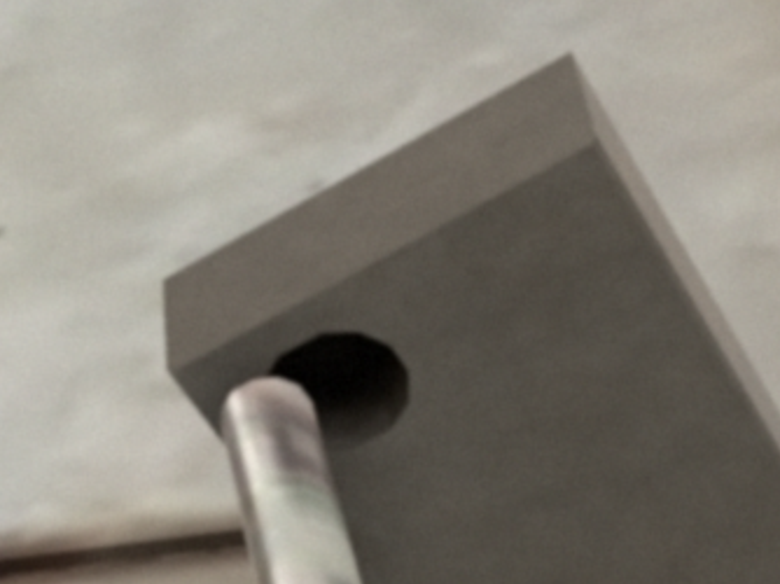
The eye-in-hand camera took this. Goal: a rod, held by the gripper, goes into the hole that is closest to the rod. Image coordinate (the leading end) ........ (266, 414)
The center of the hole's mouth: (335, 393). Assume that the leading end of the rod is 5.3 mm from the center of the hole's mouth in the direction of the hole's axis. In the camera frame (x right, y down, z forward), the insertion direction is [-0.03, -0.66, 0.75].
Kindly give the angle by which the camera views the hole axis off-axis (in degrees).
35°
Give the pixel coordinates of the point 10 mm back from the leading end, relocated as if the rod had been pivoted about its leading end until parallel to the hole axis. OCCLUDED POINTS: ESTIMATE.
(271, 473)
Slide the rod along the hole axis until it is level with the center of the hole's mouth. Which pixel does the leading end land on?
(263, 384)
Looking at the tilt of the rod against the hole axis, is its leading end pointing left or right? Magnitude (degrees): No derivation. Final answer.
left, 2°
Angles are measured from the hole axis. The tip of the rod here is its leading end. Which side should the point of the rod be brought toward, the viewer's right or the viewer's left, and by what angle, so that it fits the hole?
The viewer's right, 2°
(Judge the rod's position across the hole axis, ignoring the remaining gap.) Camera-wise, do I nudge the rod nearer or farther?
farther
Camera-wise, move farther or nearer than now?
Farther
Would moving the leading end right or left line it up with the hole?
right
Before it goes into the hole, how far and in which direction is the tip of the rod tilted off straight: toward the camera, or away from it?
4° toward the camera
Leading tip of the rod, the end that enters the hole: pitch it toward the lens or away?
Away
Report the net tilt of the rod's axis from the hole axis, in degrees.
4°
